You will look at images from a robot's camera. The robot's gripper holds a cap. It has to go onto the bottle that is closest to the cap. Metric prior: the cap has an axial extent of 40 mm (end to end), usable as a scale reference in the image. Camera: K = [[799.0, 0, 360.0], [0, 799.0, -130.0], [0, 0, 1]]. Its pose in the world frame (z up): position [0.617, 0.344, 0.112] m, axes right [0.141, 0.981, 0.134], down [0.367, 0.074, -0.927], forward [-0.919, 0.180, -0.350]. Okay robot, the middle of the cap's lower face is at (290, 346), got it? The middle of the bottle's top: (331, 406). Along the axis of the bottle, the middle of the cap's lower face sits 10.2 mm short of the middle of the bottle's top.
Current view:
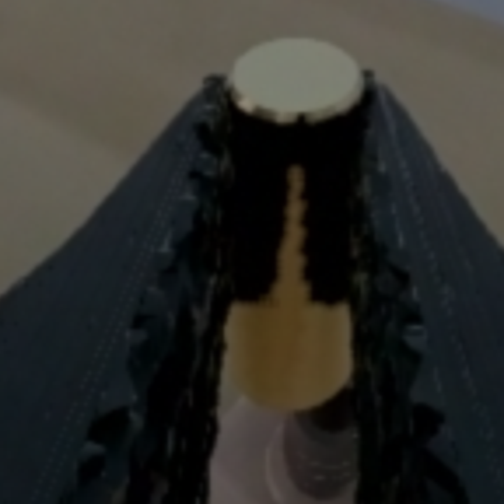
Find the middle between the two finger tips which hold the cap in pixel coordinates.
(295, 118)
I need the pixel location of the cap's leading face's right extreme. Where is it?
(356, 354)
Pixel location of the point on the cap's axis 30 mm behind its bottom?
(294, 146)
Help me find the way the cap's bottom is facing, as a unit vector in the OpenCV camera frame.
[-0.04, 0.93, 0.35]
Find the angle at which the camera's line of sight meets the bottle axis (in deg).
36°
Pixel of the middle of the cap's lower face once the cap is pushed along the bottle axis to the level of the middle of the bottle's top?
(282, 404)
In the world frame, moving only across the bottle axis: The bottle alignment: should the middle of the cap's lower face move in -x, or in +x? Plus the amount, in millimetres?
+x, 0.5 mm
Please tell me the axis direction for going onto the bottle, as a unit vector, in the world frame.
[0.00, 0.00, -1.00]
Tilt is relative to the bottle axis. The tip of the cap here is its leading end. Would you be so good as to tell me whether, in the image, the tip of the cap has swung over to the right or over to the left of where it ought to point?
It has swung 5° over to the right.
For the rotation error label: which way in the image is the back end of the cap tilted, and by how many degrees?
Left, 5°
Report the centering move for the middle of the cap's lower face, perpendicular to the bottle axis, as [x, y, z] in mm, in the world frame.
[0.5, 6.3, 0.0]
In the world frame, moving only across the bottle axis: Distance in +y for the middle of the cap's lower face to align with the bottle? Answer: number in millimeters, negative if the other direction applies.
+6.3
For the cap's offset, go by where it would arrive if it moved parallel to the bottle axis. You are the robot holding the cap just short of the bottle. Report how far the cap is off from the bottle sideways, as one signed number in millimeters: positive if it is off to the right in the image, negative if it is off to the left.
-6.2 mm
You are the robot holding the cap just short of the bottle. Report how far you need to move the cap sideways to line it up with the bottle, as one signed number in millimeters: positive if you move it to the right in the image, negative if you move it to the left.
+6.2 mm
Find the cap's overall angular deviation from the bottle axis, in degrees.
5°
